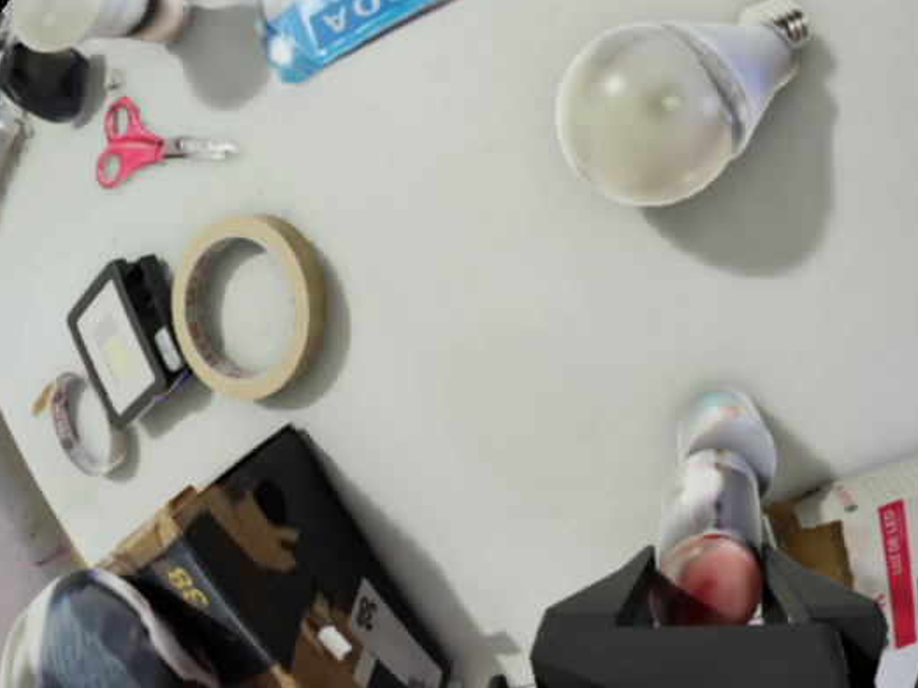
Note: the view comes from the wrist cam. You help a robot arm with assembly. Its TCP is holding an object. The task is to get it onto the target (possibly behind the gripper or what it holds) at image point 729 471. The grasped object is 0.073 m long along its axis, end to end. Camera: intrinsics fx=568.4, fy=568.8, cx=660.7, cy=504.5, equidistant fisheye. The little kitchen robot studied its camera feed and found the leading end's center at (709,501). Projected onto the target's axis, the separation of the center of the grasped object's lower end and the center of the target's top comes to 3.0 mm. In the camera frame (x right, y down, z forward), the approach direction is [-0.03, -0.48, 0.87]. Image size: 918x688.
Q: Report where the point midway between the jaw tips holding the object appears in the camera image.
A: (707,558)
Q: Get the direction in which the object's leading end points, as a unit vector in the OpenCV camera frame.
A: [0.07, -0.46, 0.88]
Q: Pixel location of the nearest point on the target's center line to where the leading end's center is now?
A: (730,474)
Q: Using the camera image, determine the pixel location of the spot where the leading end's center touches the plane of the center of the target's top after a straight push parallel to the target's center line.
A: (708,498)
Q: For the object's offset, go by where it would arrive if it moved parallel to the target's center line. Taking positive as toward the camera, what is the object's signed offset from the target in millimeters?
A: -10.0 mm
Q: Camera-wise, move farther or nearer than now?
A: Nearer
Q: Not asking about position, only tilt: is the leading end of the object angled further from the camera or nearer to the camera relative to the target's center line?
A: further
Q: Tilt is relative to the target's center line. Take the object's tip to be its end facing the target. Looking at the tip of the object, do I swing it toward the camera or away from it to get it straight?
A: Toward
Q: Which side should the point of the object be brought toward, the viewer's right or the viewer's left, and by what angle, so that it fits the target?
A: The viewer's left, 5°
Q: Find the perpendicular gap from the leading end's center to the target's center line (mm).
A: 15.3 mm
